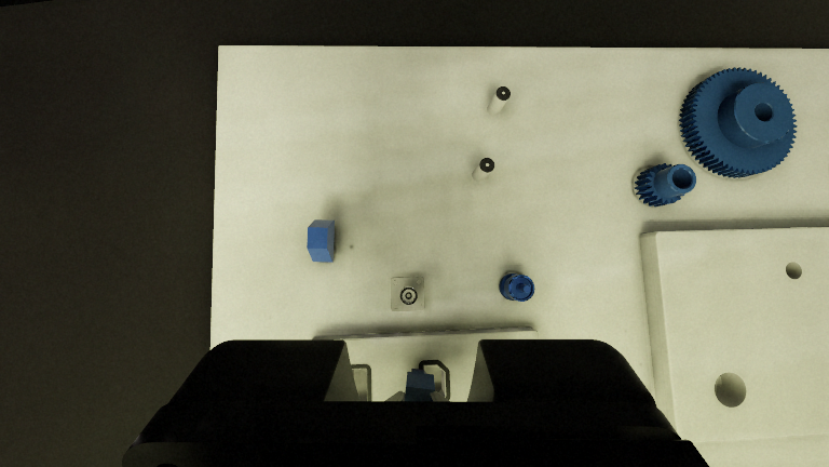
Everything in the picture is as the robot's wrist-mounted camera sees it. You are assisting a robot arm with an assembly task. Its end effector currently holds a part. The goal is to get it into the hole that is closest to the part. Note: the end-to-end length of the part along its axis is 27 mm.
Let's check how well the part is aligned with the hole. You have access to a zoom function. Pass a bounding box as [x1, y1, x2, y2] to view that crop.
[360, 330, 470, 440]
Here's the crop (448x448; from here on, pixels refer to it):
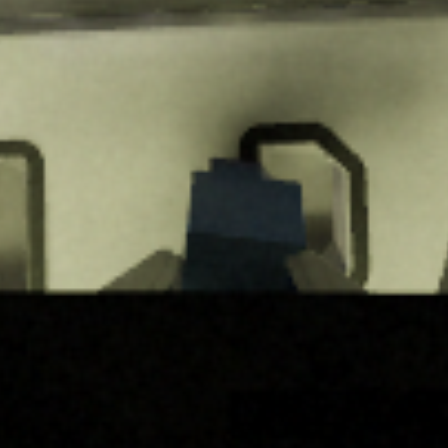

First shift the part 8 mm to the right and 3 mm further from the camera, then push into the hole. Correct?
No. Swing the part's rear end 5° to the right and 4° nearer to the camera, pivoting on its leading end. Then make that move, and guide it straight in.
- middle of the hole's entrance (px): (304, 224)
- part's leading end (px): (236, 229)
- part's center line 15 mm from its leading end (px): (236, 287)
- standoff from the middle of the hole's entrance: 3 mm
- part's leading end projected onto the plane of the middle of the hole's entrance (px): (234, 220)
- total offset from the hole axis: 8 mm
